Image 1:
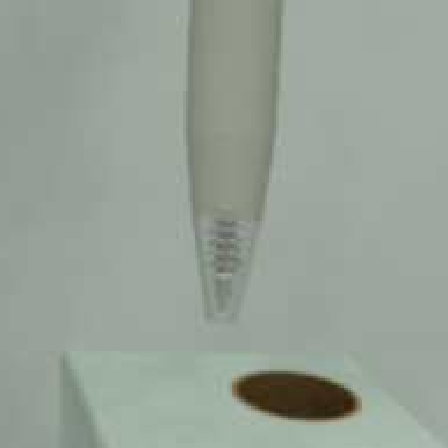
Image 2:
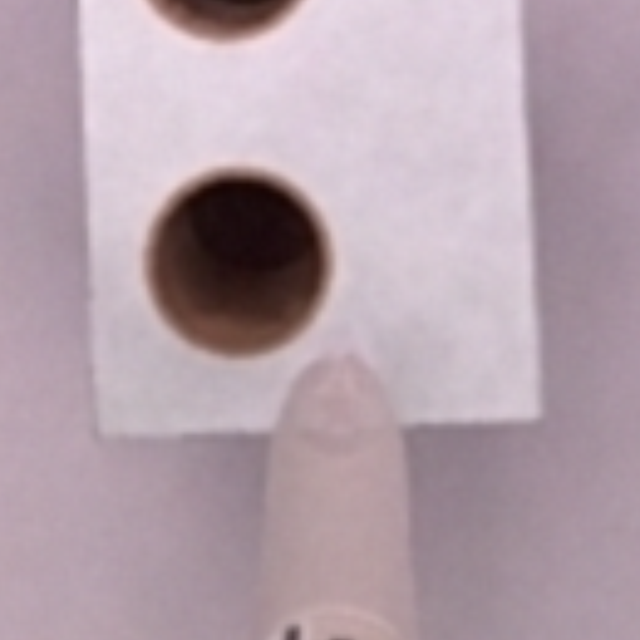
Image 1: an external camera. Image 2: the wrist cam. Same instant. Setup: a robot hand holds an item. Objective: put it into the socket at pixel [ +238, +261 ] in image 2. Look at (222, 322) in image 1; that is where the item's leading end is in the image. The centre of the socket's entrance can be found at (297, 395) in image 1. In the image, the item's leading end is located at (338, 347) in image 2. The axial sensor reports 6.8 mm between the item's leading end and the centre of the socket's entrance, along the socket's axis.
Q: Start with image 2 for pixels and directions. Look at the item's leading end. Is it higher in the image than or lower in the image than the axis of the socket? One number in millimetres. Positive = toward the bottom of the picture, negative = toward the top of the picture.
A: 5.7
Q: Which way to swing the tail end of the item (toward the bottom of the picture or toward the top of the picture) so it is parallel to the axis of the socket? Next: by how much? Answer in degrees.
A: Up, 10.0 degrees
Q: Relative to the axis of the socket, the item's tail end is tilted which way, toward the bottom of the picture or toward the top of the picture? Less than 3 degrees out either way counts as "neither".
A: Down
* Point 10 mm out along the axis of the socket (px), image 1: (307, 316)
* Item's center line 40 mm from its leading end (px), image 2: (336, 569)
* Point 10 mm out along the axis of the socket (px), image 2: (232, 281)
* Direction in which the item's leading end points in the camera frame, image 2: [0.01, -0.11, 0.99]
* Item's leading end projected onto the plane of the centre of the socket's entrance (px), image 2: (339, 332)
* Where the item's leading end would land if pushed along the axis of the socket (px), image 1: (217, 375)
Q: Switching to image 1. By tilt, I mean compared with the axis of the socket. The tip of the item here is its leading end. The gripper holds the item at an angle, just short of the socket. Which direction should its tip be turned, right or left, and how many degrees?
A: Left, 3.3 degrees
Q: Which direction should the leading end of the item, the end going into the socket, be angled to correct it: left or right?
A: left
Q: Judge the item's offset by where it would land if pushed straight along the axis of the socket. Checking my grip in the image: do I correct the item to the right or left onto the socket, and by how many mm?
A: Right, 9.7 mm
